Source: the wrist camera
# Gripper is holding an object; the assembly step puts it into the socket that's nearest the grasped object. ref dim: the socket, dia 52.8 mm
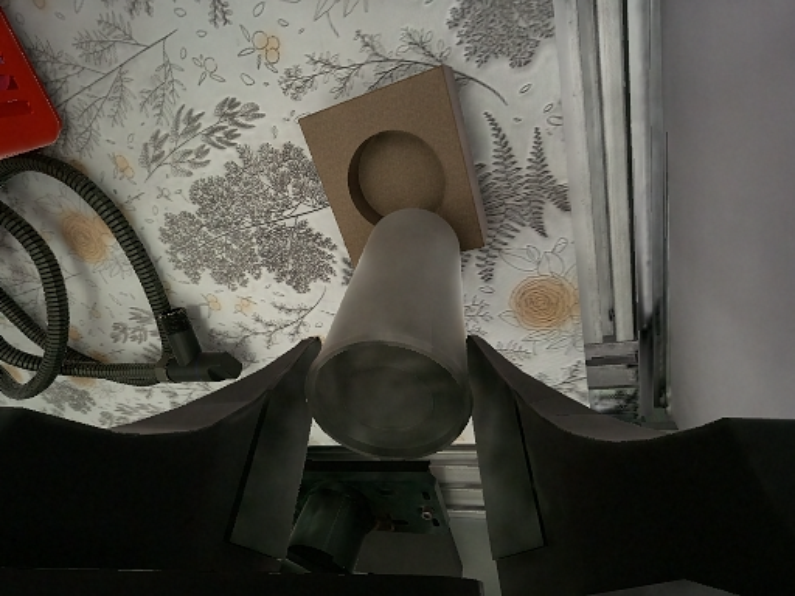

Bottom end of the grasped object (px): (413, 251)
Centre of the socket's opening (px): (395, 184)
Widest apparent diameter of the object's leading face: 91 px
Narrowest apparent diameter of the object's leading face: 83 px
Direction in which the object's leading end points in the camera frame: [0.10, -0.51, 0.85]
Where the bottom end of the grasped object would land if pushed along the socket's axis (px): (415, 247)
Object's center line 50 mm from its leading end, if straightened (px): (389, 293)
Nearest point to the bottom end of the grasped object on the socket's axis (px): (391, 187)

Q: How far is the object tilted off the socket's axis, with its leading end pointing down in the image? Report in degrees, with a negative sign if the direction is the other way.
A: -3

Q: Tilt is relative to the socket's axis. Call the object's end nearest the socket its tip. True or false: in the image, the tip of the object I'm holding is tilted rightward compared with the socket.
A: False

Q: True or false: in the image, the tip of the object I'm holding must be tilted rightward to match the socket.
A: True

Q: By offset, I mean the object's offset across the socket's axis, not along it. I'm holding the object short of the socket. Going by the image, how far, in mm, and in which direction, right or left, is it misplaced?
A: 12 mm, right

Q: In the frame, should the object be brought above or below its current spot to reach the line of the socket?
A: Above

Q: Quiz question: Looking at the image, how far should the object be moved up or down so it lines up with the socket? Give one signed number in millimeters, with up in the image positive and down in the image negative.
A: +34 mm
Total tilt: 8 degrees
